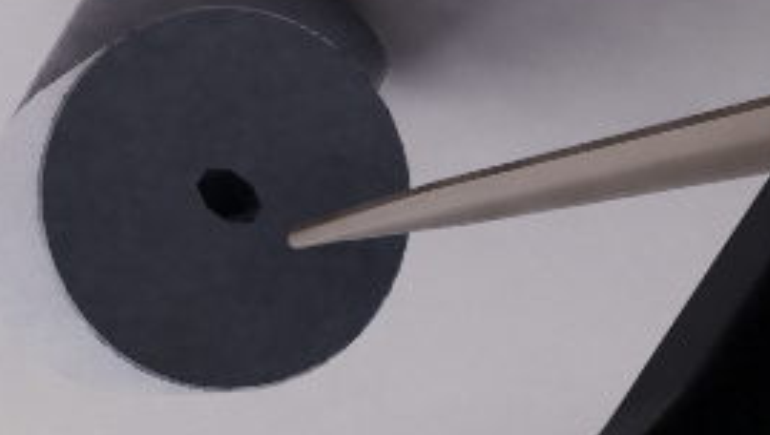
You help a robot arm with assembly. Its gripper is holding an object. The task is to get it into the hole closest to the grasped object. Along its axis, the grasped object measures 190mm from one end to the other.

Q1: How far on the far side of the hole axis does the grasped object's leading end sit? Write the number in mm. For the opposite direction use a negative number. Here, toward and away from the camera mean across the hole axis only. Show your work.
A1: Leading end at (298, 235), hole at (229, 196)
Gap along the axis ≈ 14.5 mm
Pushed straight in, it lands at (264, 244)
Its miss has a component of 20.5 px to the far side
Scale that way ≈ 8.45 px/mm
Offset = 20.5 / 8.45 = 2.4 mm
Answer: 2.4
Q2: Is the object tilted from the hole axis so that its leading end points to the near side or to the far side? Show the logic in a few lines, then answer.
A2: Leading end at (298, 235)
50 mm back along its center line: (523, 187)
If it were straight, that would be at (446, 199)
The difference has a component of 79.7 px to the far side
At about 10.28 px/mm, that's 79.7 / 10.28 = 7.8 mm
Its back end leans asin(7.8 / 50) = 9° that way, so its leading end points to the near side
Answer: Near side
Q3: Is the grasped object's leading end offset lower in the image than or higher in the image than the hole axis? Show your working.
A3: Leading end at (298, 235), hole at (229, 196)
Gap along the axis ≈ 14.5 mm
Pushed straight in, it lands at (264, 244)
Its miss has a component of 55.8 px toward the bottom of the picture
Scale that way ≈ 8.78 px/mm
Offset = 55.8 / 8.78 = 6.4 mm
Answer: Lower
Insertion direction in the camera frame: [-0.27, 0.17, 0.95]
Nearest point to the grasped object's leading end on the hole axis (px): (261, 185)
